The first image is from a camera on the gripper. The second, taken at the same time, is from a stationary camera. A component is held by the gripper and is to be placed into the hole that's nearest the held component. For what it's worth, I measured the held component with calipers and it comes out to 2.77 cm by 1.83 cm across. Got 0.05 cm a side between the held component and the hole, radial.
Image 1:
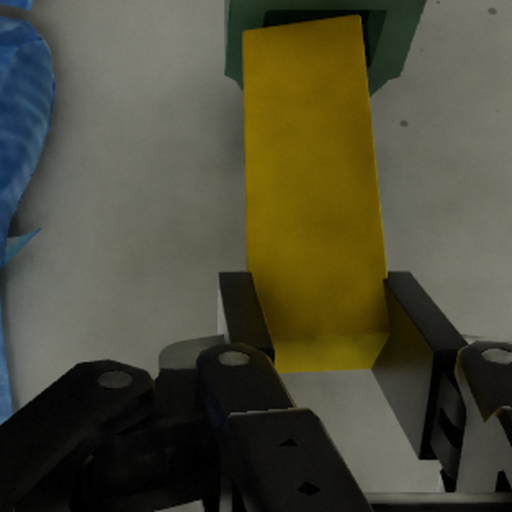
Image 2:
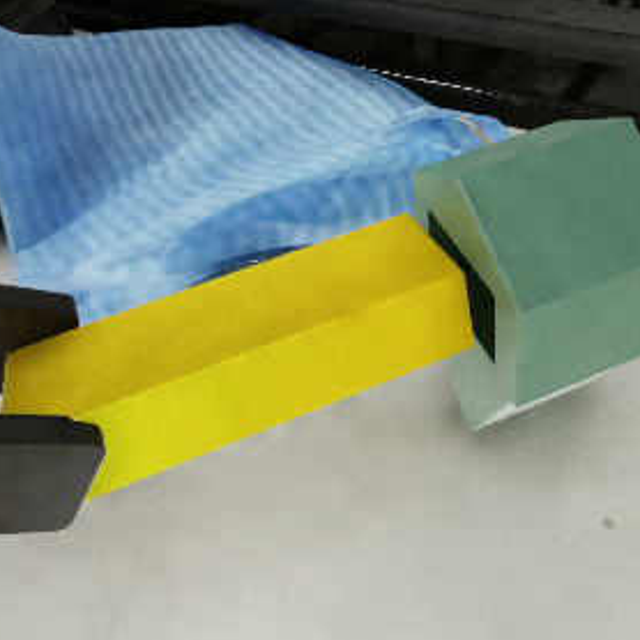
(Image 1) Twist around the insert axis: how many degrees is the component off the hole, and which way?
11°, counterclockwise

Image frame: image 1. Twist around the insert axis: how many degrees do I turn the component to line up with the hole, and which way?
11°, clockwise

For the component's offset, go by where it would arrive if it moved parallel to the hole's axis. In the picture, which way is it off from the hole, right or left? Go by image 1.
left

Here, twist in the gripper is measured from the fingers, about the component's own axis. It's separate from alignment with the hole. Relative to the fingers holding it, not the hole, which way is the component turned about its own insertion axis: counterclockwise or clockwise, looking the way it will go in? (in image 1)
Counterclockwise

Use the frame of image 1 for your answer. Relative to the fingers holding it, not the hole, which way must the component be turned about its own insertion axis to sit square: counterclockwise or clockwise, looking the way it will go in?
Clockwise

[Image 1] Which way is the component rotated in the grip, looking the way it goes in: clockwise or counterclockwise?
counterclockwise
